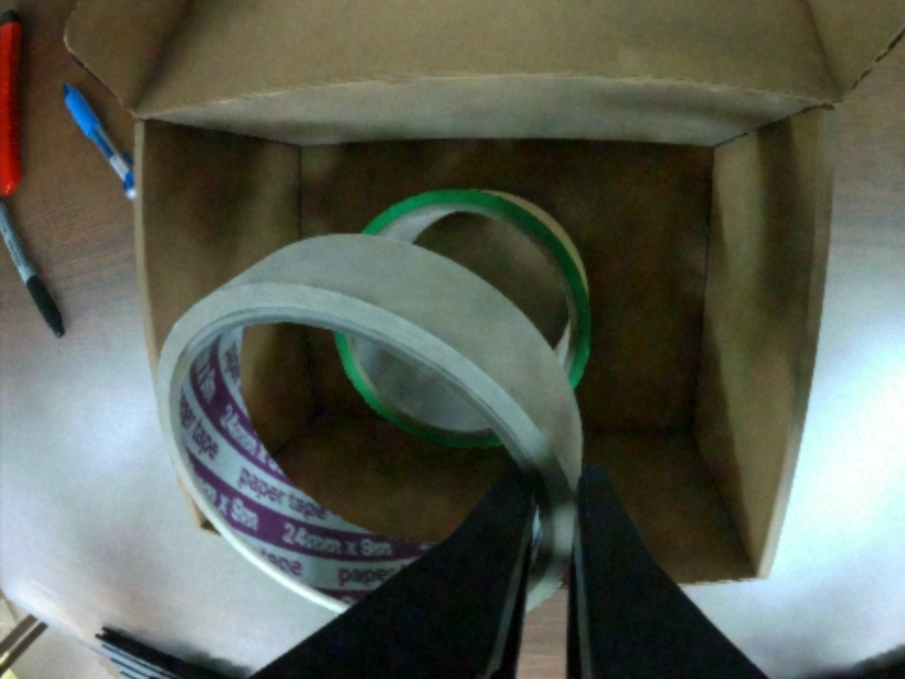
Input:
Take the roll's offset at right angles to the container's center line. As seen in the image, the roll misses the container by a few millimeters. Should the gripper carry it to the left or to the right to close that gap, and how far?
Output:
To the right, 7.7 mm
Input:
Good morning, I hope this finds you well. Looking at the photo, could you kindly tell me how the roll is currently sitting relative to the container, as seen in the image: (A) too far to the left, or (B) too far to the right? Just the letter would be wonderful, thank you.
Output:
A
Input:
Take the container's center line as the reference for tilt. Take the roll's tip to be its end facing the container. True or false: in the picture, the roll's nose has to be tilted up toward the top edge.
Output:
False
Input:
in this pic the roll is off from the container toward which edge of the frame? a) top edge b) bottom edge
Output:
b
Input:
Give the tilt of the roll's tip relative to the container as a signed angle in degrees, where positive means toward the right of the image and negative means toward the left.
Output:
+2°
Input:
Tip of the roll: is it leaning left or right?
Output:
Right.
